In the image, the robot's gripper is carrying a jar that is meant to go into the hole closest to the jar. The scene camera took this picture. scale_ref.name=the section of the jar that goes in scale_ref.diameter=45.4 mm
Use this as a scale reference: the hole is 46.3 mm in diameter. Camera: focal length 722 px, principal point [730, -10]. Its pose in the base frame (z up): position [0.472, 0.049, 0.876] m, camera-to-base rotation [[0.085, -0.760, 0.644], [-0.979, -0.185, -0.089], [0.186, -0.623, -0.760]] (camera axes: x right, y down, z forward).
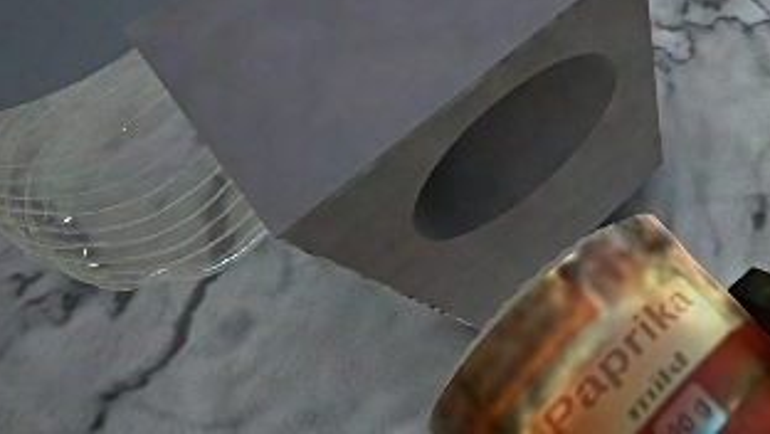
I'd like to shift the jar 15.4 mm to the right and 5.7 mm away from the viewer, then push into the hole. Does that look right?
No. Swing the jar's back end 3° away from the viewer, pivoting on its leading end. Then make that move, and push it straight in.

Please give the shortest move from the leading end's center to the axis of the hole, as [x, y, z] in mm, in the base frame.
[12.9, -9.9, -2.2]

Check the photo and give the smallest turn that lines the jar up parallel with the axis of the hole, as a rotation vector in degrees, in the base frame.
[3, -2, 0]

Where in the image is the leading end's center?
[543, 308]

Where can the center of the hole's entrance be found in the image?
[525, 146]

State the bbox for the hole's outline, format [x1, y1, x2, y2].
[412, 53, 617, 240]

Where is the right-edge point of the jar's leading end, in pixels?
[631, 219]

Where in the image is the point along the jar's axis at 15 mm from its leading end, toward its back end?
[604, 379]

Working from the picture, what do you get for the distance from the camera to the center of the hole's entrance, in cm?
14.6 cm

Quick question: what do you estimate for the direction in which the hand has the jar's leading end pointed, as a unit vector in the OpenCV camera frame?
[-0.73, -0.57, 0.37]

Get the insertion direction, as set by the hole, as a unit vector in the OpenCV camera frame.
[-0.72, -0.61, 0.32]

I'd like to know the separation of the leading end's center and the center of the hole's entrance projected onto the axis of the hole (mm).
25.8 mm

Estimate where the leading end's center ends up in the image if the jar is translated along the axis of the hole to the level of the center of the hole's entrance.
[449, 197]
